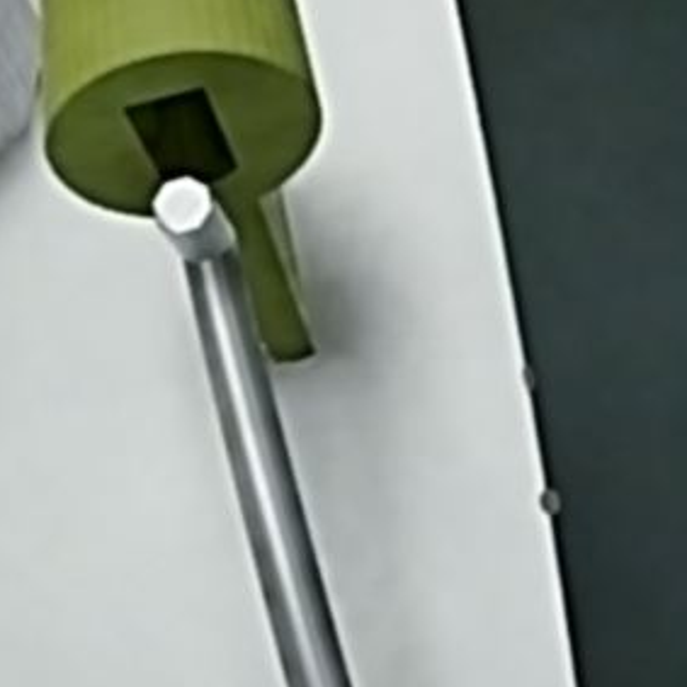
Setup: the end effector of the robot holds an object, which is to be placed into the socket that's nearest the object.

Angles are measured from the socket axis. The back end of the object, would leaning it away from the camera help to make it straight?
No

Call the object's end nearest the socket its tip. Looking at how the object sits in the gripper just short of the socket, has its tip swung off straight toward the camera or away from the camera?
Its tip has swung 9° toward the camera.

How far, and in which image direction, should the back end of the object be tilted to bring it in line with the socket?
4° to the left

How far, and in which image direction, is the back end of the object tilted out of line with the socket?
4° to the right

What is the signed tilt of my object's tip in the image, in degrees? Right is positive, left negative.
-4°

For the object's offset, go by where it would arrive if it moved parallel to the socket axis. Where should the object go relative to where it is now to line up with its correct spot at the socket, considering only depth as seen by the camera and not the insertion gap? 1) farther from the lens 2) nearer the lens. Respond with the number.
1
